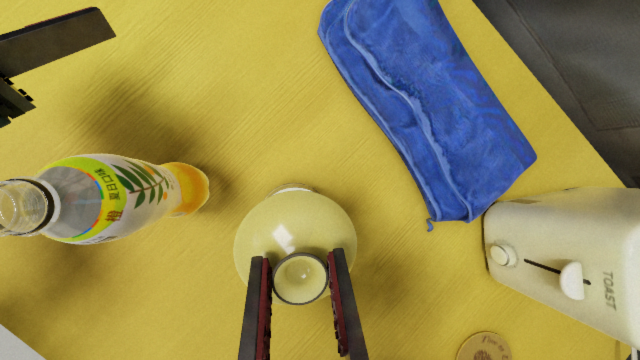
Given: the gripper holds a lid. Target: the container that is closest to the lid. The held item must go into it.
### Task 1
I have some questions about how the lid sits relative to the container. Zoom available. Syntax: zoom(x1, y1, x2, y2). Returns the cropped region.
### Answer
zoom(220, 90, 490, 360)
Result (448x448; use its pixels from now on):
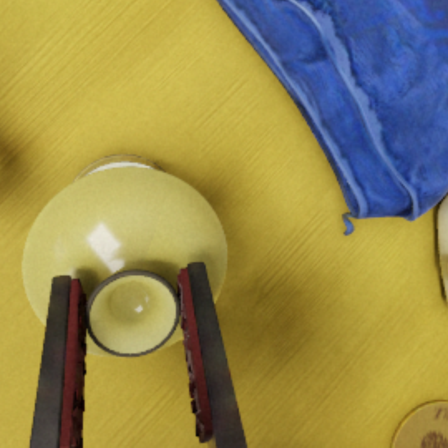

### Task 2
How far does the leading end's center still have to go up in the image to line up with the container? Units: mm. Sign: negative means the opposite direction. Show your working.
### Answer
Leading end at [128, 264], container at [124, 224]
Gap along the axis ≈ 128.5 mm
Pushed straight in, it lands at [126, 206]
Its miss has a component of 18.7 px up in the image
Scale that way ≈ 1.41 px/mm
Offset = 18.7 / 1.41 = 13.3 mm
=> -13.3

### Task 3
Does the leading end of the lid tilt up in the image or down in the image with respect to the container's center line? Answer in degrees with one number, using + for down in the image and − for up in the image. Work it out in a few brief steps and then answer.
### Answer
Leading end at [128, 264]
30 mm back along its center line: [133, 313]
If it were straight, that would be at [130, 297]
The difference has a component of 16.0 px down in the image
At about 3.41 px/mm, that's 16.0 / 3.41 = 4.7 mm
Its back end leans asin(4.7 / 30) = 9° that way, so its leading end points up in the image
=> -9
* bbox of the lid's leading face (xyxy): [23, 166, 226, 354]
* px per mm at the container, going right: 1.4
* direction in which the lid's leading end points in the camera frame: [-0.14, -0.17, 0.97]
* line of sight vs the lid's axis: 27°
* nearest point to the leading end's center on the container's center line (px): [126, 300]
